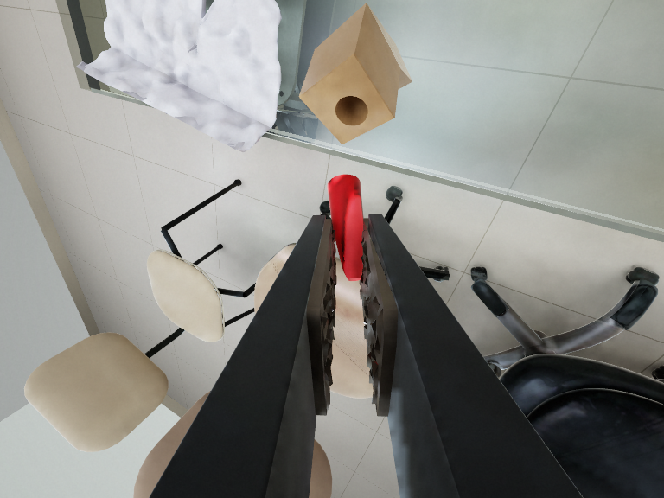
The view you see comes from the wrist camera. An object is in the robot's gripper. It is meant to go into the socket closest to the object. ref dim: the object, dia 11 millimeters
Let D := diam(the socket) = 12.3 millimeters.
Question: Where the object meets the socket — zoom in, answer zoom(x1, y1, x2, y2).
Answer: zoom(170, 60, 500, 390)
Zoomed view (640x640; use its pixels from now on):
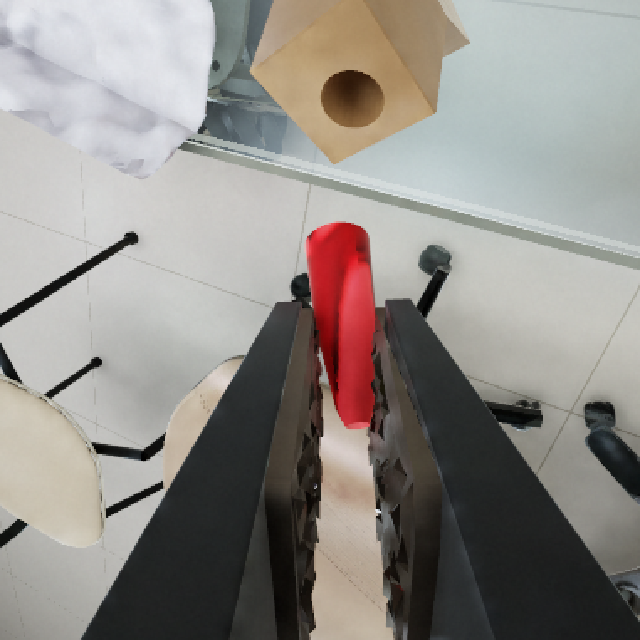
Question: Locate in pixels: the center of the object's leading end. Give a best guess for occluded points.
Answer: [337, 243]
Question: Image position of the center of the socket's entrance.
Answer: [352, 100]
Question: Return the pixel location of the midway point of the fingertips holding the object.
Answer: [344, 375]
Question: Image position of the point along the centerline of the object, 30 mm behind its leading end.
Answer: [355, 411]
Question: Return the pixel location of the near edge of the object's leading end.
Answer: [341, 221]
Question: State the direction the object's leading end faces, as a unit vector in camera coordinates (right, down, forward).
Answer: [-0.07, -0.91, 0.40]
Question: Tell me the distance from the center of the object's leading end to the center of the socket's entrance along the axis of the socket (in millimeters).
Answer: 33 mm
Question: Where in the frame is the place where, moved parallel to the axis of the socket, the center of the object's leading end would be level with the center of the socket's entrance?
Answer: [363, 108]
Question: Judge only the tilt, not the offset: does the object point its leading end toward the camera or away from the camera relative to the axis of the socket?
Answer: Away
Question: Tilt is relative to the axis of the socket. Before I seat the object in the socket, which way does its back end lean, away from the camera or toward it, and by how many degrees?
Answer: Toward the camera, by 3 degrees.
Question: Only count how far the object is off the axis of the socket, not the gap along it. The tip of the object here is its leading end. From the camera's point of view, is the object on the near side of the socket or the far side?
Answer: The far side.
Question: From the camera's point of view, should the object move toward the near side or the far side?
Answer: Toward the near side.
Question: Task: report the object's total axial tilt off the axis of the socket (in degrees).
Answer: 14 degrees
